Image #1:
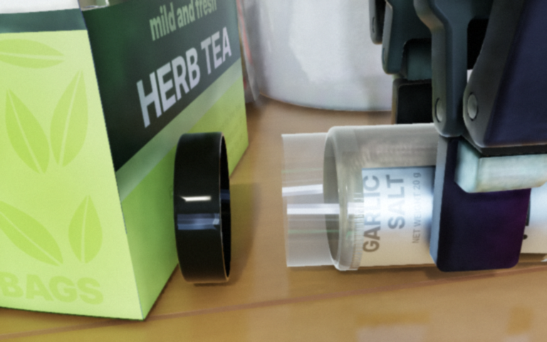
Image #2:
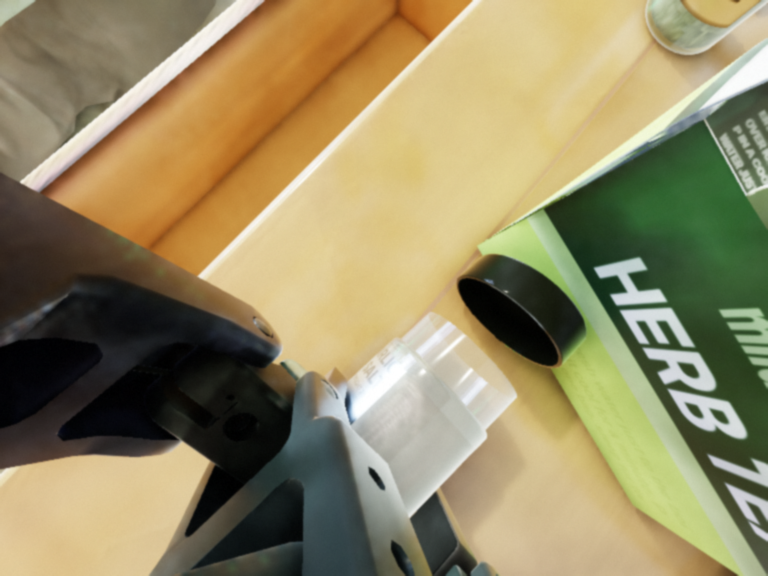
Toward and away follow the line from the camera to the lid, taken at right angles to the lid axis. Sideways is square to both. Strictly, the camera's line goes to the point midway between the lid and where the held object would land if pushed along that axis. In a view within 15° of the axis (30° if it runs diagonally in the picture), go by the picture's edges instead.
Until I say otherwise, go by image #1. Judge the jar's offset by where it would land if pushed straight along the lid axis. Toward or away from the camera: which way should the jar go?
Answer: Away from the camera
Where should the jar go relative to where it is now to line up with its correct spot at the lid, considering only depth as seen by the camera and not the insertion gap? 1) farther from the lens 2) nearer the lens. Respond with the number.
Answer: 1
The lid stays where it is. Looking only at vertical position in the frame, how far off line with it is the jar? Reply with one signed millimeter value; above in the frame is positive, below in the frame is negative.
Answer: +1.2 mm
